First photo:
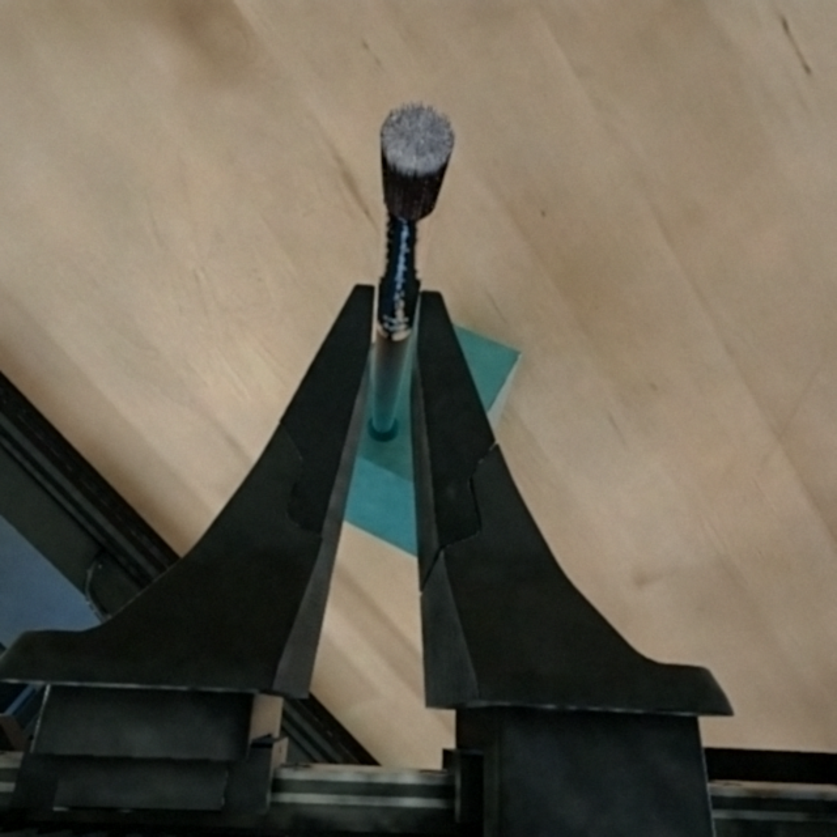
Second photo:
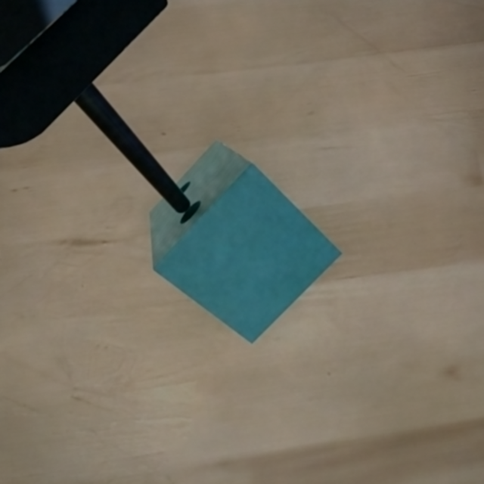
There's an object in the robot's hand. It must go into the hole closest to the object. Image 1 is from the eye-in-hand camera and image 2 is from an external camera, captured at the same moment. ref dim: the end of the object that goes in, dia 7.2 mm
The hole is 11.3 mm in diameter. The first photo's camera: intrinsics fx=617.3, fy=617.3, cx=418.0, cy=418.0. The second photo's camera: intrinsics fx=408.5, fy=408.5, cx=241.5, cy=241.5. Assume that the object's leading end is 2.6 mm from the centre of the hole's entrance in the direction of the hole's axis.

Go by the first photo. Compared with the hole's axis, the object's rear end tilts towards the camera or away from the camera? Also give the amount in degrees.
21 deg towards
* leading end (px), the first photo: [382, 423]
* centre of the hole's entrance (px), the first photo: [383, 427]
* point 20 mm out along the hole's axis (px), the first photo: [386, 390]
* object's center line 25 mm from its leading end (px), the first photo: [385, 402]
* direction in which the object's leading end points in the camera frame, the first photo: [-0.09, 0.25, 0.96]
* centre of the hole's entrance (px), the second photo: [190, 212]
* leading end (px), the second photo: [184, 208]
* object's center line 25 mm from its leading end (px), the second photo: [142, 160]
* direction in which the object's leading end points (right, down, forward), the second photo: [0.46, 0.57, 0.68]
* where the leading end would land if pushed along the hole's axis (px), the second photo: [190, 213]
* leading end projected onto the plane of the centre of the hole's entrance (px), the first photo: [382, 428]
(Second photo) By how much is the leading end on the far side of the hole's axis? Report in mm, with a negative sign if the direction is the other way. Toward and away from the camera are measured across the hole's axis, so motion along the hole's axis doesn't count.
-0.4
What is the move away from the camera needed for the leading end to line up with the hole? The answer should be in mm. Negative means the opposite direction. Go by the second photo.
0.4
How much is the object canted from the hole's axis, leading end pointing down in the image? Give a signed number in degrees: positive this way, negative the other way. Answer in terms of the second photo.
7
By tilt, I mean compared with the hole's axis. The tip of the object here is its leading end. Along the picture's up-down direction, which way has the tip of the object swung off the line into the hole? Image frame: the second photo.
Downward
